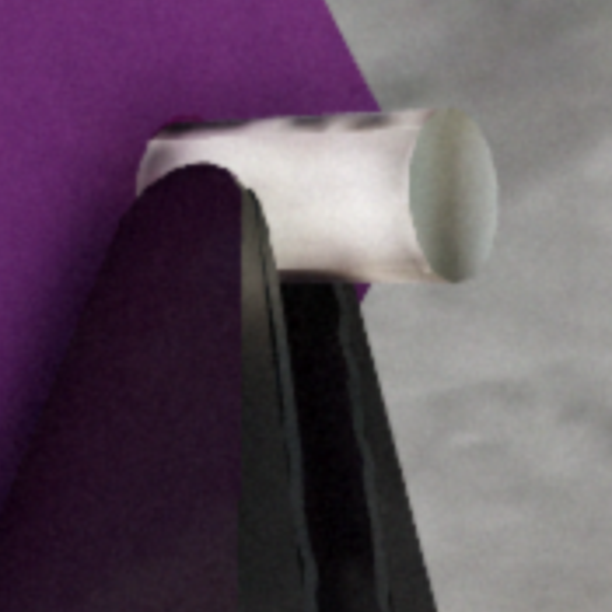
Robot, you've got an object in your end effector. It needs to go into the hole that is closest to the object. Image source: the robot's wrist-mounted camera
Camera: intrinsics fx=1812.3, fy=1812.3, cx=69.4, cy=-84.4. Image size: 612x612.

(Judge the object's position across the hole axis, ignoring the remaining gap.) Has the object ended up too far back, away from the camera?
No
